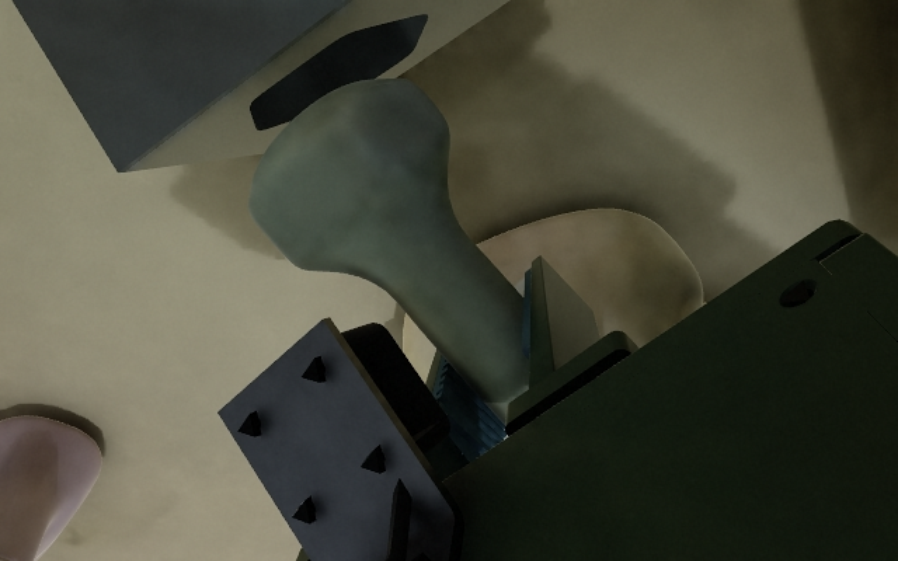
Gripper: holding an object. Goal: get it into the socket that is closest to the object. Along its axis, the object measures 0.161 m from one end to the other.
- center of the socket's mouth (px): [339, 75]
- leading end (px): [304, 123]
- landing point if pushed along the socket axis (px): [284, 89]
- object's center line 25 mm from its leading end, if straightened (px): [352, 206]

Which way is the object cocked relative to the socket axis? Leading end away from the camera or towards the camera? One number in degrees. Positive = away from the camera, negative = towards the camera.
2

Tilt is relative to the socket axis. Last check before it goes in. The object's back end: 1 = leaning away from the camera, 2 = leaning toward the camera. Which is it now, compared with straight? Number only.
2

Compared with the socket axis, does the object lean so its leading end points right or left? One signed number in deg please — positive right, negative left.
-11

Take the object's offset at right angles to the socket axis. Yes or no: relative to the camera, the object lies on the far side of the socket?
No
